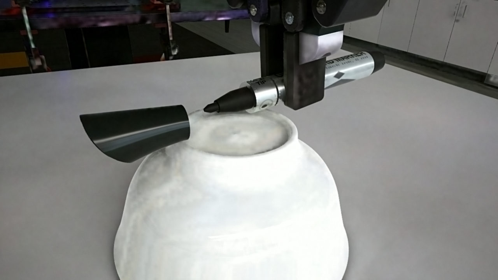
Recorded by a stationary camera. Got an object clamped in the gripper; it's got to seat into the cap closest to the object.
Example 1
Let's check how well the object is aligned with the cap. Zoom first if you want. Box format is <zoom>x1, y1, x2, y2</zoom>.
<zoom>160, 60, 280, 180</zoom>
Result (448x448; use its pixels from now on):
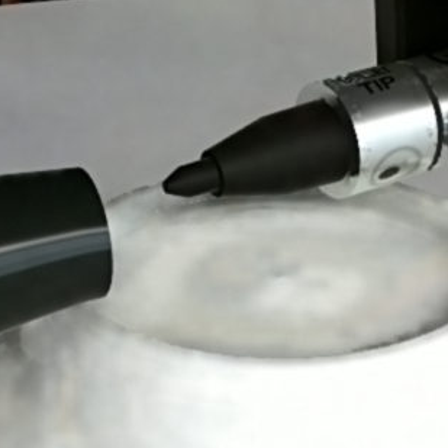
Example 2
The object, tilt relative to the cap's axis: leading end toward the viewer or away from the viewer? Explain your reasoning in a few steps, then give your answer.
Leading end at x=163, y=188
30 mm back along its center line: x=364, y=130
If it were straight, that would be at x=375, y=153
The difference has a component of 5.6 px away from the viewer
At about 3.74 px/mm, that's 5.6 / 3.74 = 1.5 mm
Its back end leans asin(1.5 / 30) = 3° that way, so its leading end points toward the viewer
So: toward
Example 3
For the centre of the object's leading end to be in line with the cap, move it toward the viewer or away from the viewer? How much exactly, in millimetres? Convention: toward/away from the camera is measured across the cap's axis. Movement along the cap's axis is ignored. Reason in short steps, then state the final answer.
Leading end at x=163, y=188, cap at x=89, y=232
Gap along the axis ≈ 10.6 mm
Pushed straight in, it lands at x=79, y=202
Its miss has a component of 3.9 px away from the viewer
Scale that way ≈ 2.47 px/mm
Offset = 3.9 / 2.47 = 1.6 mm
So: 1.6 mm toward
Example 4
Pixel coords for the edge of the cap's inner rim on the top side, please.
x=78, y=175
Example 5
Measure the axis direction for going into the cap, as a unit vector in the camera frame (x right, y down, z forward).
[-0.87, 0.19, -0.45]
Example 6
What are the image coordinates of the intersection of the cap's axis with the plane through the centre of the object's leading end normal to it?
x=173, y=218
